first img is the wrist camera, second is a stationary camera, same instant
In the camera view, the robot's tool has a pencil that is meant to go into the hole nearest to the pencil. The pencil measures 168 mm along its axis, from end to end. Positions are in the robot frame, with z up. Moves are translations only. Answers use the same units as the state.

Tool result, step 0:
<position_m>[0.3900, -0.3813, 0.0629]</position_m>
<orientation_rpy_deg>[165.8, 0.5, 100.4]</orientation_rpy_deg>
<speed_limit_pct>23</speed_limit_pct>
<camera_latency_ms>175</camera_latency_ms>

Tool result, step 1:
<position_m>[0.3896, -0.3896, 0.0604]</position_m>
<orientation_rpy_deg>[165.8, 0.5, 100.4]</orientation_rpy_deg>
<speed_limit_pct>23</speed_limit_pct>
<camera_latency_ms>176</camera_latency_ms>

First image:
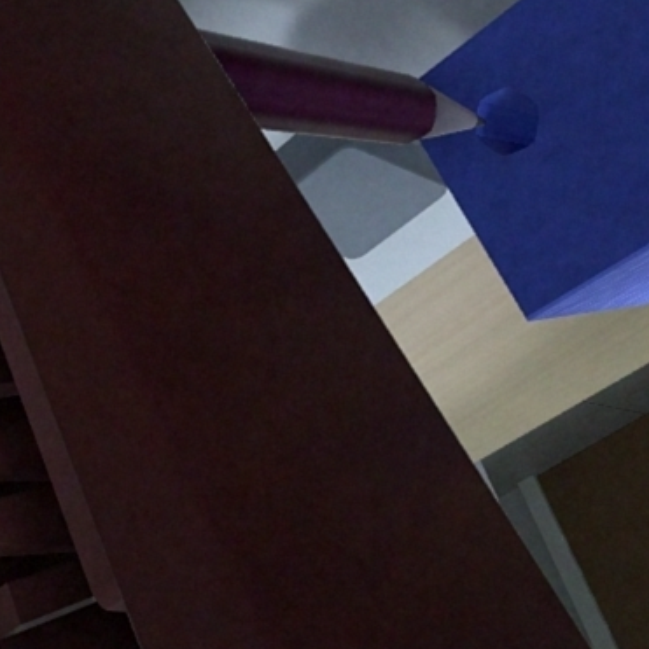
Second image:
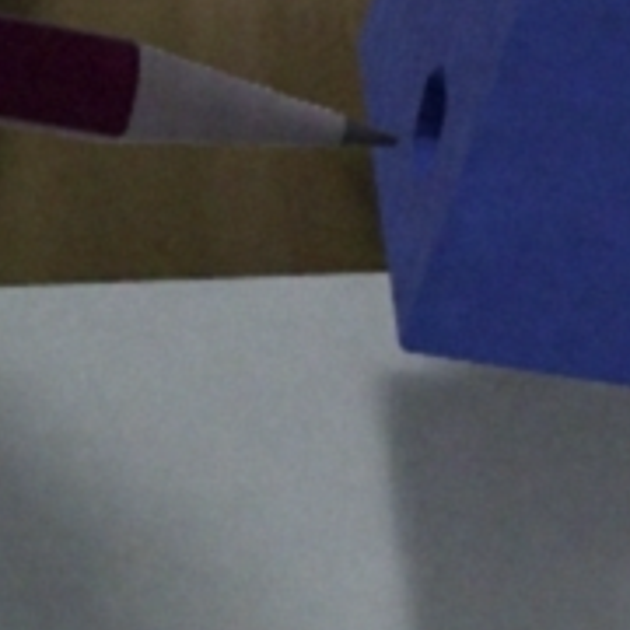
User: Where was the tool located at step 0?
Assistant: [0.3900, -0.3813, 0.0629]
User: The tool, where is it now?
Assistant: [0.3896, -0.3896, 0.0604]
